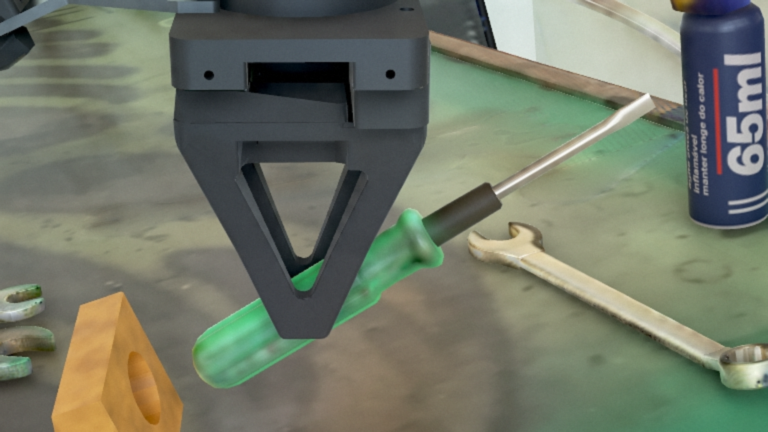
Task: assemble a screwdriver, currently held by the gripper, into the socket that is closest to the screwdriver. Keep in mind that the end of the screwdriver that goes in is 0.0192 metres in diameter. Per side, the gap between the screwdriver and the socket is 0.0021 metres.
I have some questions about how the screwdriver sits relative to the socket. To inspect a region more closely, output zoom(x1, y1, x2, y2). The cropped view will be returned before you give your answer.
zoom(100, 202, 330, 432)
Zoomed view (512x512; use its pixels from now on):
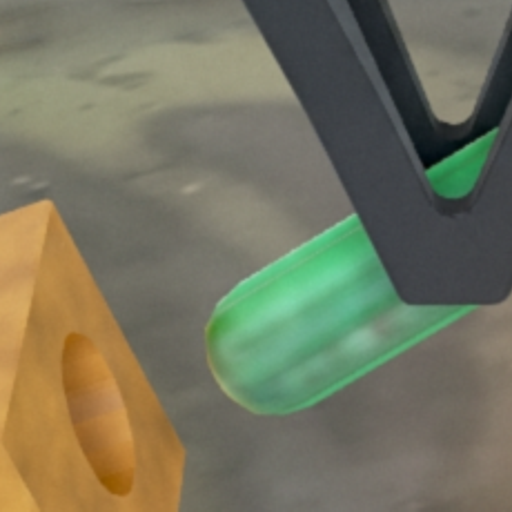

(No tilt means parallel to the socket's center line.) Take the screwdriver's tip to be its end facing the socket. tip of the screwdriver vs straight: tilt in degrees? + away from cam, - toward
+1.8°

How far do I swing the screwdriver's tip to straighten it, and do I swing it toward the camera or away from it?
1.8°, toward the camera
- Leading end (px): x=221, y=376
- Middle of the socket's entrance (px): x=98, y=414
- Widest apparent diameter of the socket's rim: 171 px
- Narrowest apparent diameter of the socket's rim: 55 px
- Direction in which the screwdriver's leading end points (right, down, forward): [-0.85, 0.51, 0.14]
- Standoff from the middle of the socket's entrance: 18.4 mm
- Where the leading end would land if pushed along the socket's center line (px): x=98, y=416
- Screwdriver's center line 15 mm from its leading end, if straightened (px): x=322, y=343
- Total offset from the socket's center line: 0.5 mm
